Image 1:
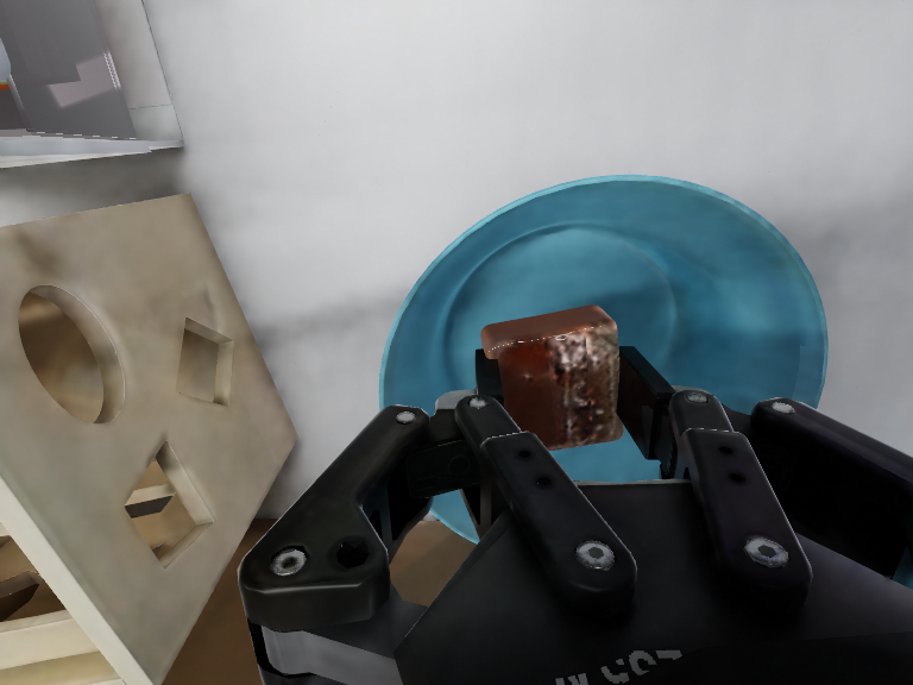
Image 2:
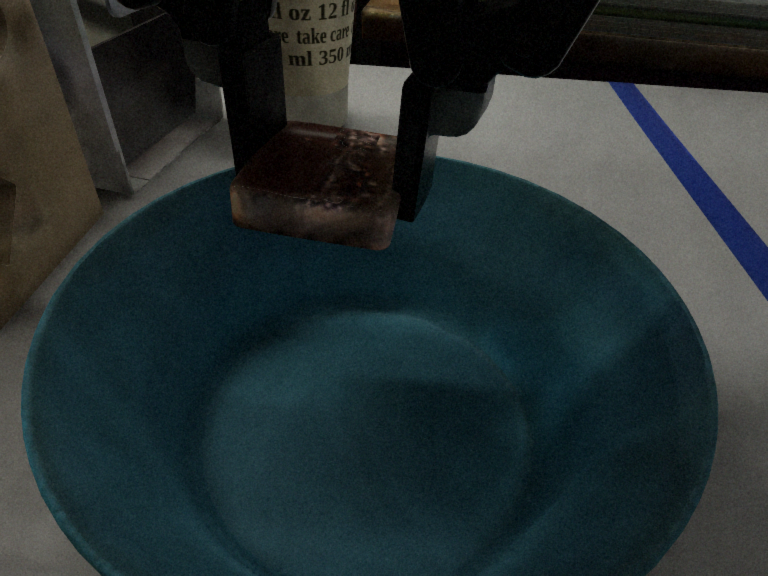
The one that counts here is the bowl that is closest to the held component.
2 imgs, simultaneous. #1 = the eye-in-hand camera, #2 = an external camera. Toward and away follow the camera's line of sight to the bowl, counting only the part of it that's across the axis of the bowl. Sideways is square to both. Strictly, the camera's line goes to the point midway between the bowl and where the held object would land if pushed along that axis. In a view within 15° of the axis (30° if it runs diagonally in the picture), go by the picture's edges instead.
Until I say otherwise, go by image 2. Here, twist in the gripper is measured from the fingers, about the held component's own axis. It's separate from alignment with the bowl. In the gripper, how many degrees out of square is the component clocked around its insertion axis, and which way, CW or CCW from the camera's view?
9° CCW

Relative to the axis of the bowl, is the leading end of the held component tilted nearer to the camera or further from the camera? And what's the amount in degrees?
4 degrees nearer

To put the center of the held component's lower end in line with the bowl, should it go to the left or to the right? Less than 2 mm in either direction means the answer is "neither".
Right

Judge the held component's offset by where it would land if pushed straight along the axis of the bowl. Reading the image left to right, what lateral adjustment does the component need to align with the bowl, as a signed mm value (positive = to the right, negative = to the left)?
+15.4 mm

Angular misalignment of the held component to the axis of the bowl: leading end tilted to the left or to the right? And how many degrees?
2 degrees left

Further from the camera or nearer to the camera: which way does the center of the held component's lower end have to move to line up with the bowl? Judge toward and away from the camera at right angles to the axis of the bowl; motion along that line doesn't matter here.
Nearer
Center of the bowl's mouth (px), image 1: [597, 404]
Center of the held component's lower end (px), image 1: [545, 373]
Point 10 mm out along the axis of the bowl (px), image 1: [604, 417]
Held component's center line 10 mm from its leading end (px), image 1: [550, 384]
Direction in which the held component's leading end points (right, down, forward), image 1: [0.01, -0.32, 0.95]
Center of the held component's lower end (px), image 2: [327, 201]
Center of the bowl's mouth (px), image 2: [378, 296]
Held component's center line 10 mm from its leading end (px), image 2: [327, 171]
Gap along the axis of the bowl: 13.3 mm
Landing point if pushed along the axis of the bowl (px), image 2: [328, 237]
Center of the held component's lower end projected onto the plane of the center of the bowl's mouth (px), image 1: [540, 358]
